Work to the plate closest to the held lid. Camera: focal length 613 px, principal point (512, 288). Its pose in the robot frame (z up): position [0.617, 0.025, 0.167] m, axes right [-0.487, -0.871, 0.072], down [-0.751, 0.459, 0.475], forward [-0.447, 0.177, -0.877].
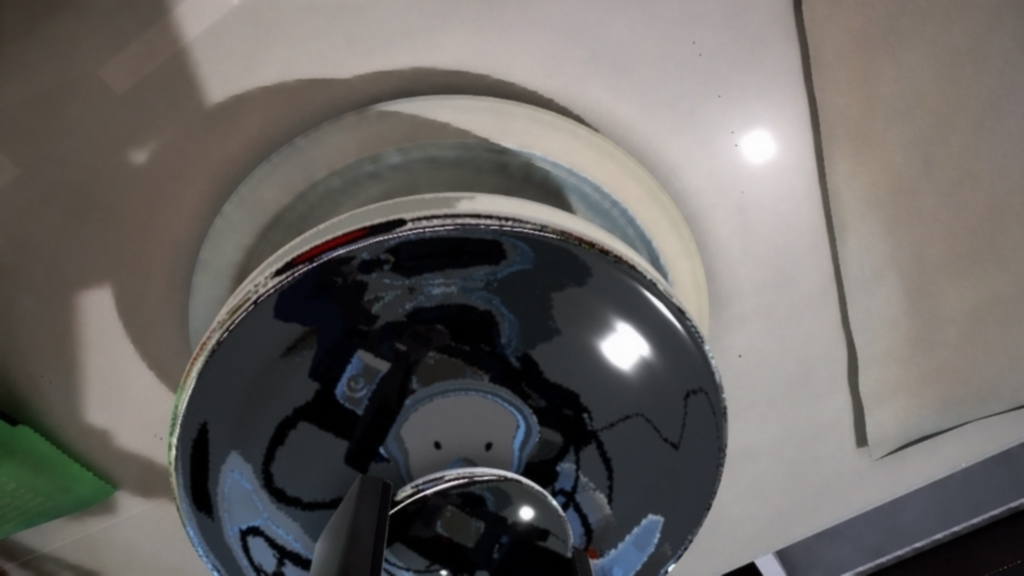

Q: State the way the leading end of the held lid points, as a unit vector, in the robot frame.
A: [-0.07, 0.08, -0.99]
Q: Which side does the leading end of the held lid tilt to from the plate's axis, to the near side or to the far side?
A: Far side
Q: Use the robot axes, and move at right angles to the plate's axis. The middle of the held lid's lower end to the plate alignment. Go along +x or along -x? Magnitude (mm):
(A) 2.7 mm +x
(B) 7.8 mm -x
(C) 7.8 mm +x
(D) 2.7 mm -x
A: A
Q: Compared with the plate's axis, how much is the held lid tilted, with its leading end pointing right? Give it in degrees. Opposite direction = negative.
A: -2
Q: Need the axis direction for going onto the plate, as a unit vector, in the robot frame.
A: [0.00, 0.00, -1.00]
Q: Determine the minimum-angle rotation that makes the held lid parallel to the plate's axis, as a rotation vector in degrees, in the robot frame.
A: [-5, -4, 0]
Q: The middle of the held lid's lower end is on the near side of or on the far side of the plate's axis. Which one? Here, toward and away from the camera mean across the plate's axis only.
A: Far side
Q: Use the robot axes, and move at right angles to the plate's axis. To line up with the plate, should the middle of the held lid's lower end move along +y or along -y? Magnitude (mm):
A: -y, 0.2 mm
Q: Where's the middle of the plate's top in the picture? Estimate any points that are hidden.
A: (456, 364)
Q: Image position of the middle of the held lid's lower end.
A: (460, 441)
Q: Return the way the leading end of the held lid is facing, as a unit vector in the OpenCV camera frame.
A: [-0.11, -0.38, 0.92]
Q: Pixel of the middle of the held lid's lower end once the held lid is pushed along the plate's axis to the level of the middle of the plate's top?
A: (460, 371)
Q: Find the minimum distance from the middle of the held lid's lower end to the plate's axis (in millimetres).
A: 2.7 mm
